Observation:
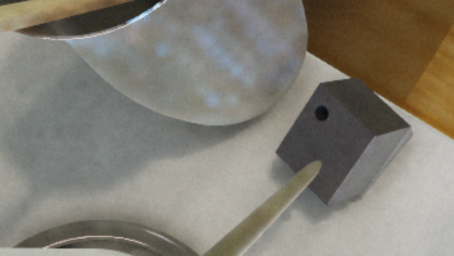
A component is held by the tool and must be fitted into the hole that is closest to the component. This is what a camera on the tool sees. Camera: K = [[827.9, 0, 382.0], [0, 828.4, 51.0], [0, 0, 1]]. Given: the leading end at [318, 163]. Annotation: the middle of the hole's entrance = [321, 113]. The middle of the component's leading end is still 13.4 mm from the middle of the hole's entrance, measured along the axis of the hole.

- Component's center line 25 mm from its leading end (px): [306, 175]
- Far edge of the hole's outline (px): [315, 115]
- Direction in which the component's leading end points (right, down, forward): [0.09, -0.03, 1.00]
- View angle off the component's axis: 14°
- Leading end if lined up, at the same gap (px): [302, 117]
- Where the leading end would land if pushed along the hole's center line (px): [337, 157]
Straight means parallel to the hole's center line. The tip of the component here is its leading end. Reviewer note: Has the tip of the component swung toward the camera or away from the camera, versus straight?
The tip has swung 24° away from the camera.
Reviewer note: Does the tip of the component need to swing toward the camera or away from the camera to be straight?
The tip needs to swing 24° toward the camera.
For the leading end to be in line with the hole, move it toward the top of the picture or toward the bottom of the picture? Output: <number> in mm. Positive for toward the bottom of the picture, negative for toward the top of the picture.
-18.5
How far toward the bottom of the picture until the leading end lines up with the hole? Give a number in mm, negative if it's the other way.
-18.5
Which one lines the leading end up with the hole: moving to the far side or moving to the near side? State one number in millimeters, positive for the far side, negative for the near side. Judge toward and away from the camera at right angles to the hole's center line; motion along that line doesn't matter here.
2.2
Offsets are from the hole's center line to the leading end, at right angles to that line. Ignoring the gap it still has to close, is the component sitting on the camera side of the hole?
Yes
